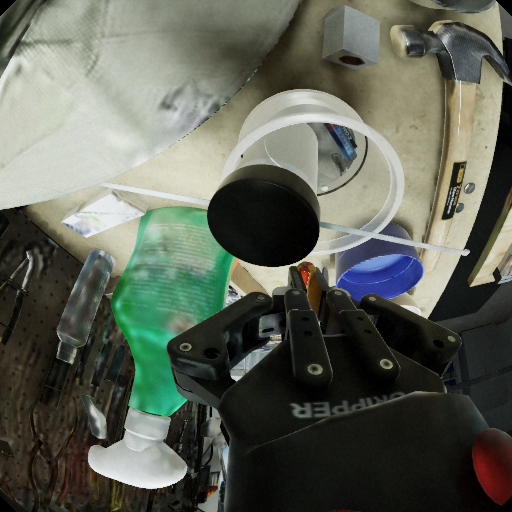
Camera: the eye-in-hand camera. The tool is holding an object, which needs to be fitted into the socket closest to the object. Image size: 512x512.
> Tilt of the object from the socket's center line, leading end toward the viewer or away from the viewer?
Toward

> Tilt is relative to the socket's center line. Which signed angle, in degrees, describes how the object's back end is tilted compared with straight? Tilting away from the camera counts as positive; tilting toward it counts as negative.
+8°
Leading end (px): (307, 265)
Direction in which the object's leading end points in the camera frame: [0.04, -0.82, -0.57]
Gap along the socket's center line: 128.3 mm
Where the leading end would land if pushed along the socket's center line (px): (338, 58)
